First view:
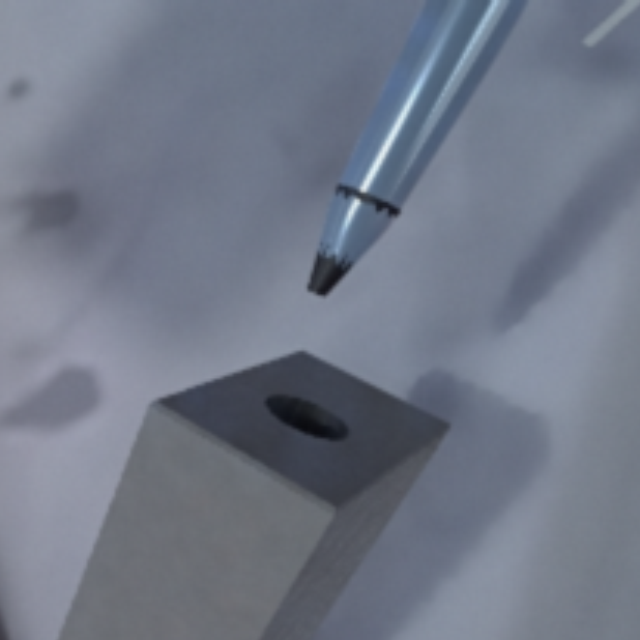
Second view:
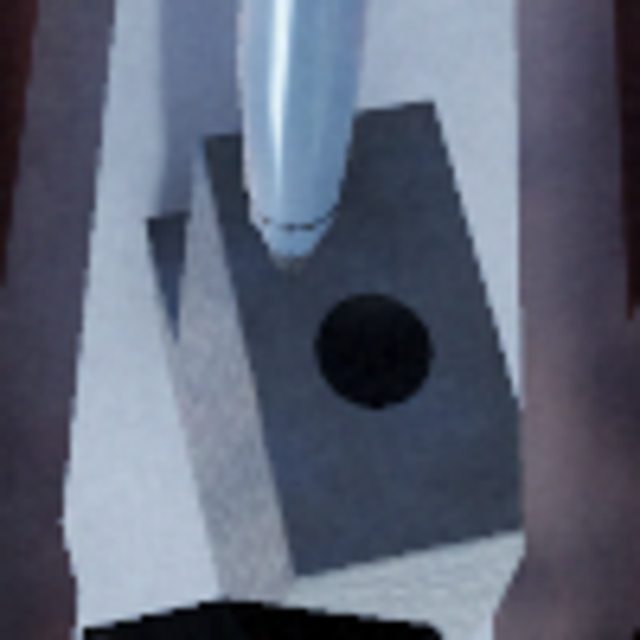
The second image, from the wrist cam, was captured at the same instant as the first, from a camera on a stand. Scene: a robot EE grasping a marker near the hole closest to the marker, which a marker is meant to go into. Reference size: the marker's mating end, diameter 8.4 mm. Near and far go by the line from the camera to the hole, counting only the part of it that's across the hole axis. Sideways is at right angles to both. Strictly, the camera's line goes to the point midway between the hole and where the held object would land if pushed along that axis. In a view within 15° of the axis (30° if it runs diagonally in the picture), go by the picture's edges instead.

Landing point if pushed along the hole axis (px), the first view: (273, 380)
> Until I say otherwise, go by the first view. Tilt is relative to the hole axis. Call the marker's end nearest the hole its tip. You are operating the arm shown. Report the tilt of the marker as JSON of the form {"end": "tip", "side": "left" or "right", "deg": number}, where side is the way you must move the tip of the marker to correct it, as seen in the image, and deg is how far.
{"end": "tip", "side": "right", "deg": 3}
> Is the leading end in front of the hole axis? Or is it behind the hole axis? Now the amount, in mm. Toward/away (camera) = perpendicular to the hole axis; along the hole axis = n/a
7 mm behind
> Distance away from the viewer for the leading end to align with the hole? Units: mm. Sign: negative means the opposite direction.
-7
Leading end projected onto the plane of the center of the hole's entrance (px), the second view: (279, 307)
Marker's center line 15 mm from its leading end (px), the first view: (394, 151)
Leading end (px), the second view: (289, 261)
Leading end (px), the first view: (315, 293)
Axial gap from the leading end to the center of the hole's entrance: 11 mm
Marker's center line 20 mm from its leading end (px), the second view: (298, 111)
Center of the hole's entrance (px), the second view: (373, 350)
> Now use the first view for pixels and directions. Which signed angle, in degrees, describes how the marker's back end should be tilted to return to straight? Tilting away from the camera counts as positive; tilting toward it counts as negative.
-11°
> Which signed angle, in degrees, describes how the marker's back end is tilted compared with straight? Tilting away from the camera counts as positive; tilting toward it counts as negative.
+11°
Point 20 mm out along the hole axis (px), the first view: (404, 234)
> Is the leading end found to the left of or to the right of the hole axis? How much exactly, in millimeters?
5 mm left
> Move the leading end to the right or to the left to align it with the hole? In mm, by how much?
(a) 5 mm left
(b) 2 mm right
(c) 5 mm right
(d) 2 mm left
c
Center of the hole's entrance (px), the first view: (307, 416)
